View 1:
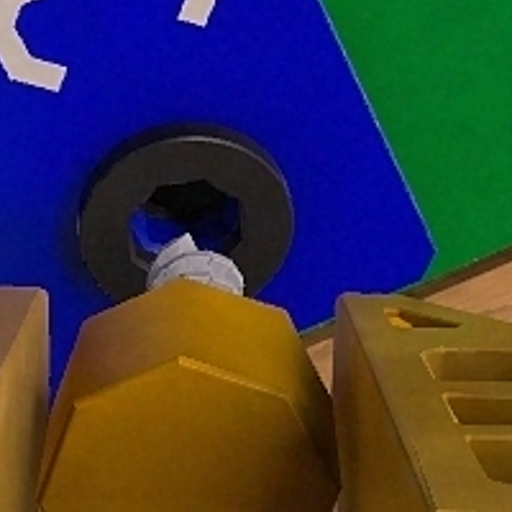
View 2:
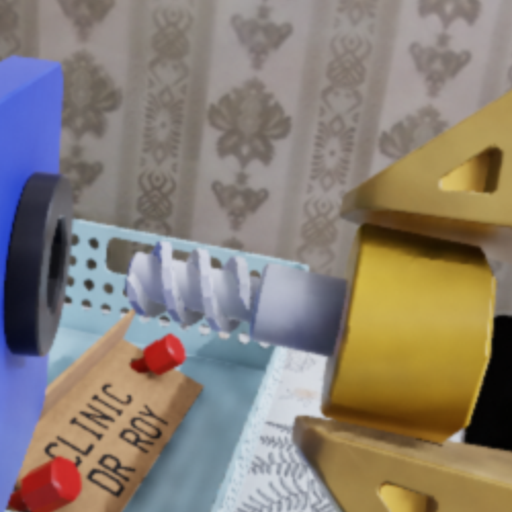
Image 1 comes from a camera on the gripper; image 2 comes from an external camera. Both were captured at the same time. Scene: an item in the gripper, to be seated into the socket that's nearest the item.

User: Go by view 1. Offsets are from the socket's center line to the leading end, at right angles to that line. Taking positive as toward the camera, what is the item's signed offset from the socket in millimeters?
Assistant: +0.9 mm
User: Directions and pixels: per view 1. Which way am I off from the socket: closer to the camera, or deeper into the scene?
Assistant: Closer to the camera.
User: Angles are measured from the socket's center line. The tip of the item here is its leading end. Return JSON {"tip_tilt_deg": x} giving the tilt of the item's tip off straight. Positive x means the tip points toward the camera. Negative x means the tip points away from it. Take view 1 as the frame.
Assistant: {"tip_tilt_deg": -11}
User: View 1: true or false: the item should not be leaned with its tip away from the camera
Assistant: true
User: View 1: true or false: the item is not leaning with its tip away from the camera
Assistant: false
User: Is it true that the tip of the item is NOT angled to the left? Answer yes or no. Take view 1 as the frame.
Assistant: yes
